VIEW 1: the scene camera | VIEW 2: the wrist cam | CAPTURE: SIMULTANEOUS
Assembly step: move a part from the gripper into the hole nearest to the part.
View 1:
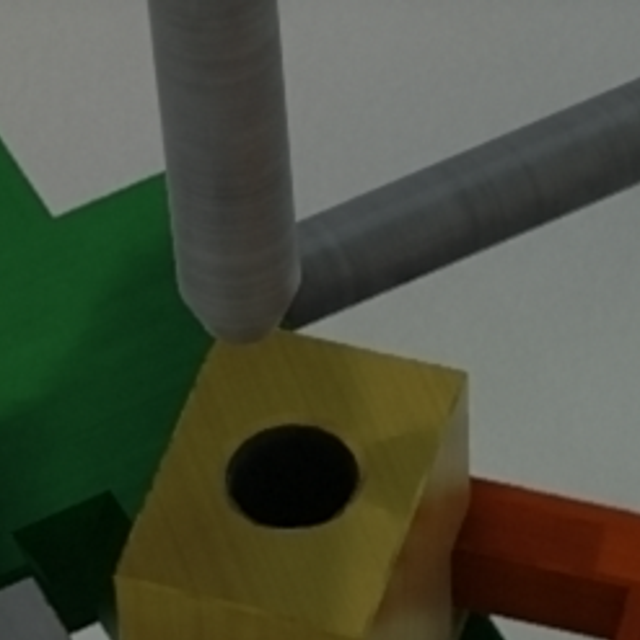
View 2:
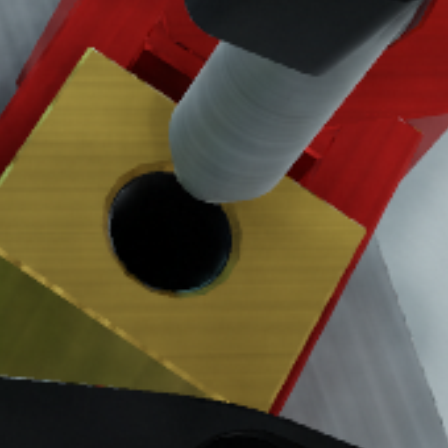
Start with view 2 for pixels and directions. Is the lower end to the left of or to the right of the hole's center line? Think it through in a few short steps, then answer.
Lower end at (210, 167), hole at (171, 230)
Gap along the axis ≈ 14.8 mm
Pushed straight in, it lands at (142, 259)
Its miss has a component of 29.5 px left
Scale that way ≈ 13.77 px/mm
Offset = 29.5 / 13.77 = 2.1 mm
Answer: Left
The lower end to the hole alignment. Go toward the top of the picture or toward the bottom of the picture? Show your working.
Lower end at (210, 167), hole at (171, 230)
Gap along the axis ≈ 14.8 mm
Pushed straight in, it lands at (142, 259)
Its miss has a component of 32.8 px toward the bottom of the picture
Scale that way ≈ 13.25 px/mm
Offset = 32.8 / 13.25 = 2.5 mm
Answer: Up
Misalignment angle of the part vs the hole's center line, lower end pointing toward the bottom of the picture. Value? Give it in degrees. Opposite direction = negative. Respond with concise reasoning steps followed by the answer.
Lower end at (210, 167)
10 mm back along its center line: (258, 101)
If it were straight, that would be at (261, 97)
The difference has a component of 3.8 px toward the bottom of the picture
At about 14.52 px/mm, that's 3.8 / 14.52 = 0.3 mm
Its tail end leans asin(0.3 / 10) = 2° that way, so its lower end points toward the top of the picture
Answer: -2
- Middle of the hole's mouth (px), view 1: (291, 472)
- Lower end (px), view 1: (242, 317)
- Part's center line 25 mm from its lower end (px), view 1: (217, 58)
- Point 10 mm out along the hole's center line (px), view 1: (287, 381)
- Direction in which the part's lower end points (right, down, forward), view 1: [0.06, 0.56, 0.82]
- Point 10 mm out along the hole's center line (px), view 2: (217, 168)
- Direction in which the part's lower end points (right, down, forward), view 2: [-0.27, 0.53, 0.80]
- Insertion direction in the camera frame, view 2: [-0.28, 0.55, 0.78]
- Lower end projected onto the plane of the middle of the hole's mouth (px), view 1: (249, 454)
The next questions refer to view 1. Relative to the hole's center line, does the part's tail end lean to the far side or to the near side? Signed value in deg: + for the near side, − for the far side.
-1
